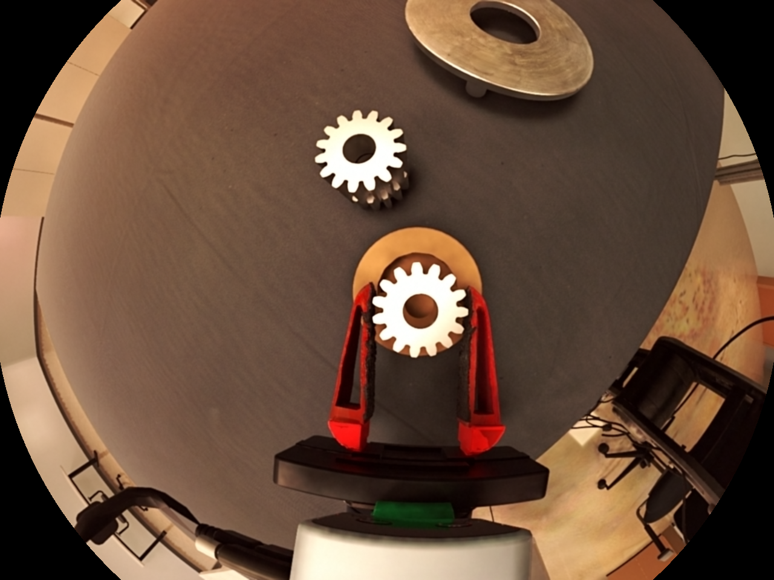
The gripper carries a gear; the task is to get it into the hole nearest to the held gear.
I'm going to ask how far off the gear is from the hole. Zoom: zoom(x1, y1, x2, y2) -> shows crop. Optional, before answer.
zoom(340, 240, 490, 390)
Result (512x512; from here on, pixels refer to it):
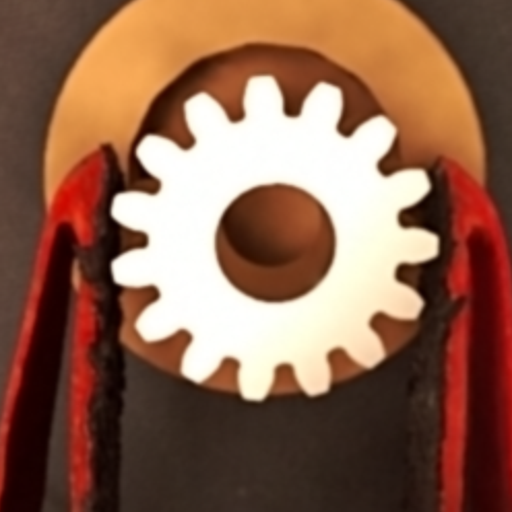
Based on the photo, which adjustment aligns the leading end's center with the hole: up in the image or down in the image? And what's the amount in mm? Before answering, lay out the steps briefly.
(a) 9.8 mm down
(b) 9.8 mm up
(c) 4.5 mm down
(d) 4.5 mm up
Leading end at x=271, y=218, hole at x=265, y=182
Gap along the axis ≈ 6.9 mm
Pushed straight in, it lands at x=270, y=210
Its miss has a component of 28.1 px down in the image
Scale that way ≈ 6.18 px/mm
Offset = 28.1 / 6.18 = 4.5 mm
Answer: d
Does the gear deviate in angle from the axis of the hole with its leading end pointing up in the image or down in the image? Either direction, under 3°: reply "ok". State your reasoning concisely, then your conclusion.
Leading end at x=271, y=218
20 mm back along its center line: x=274, y=237
If it were straight, that would be at x=273, y=242
The difference has a component of 5.7 px up in the image
At about 7.46 px/mm, that's 5.7 / 7.46 = 0.8 mm
Its back end leans asin(0.8 / 20) = 2° that way, so its leading end points down in the image
Answer: ok
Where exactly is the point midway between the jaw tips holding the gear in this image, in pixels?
x=275, y=169
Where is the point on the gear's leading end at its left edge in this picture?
x=132, y=216
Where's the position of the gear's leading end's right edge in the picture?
x=408, y=219
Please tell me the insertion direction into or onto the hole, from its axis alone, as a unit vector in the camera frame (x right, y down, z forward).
[0.10, -0.11, 0.99]
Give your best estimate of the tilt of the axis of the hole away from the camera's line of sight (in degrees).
7°
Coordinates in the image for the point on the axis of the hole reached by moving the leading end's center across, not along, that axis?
x=266, y=188
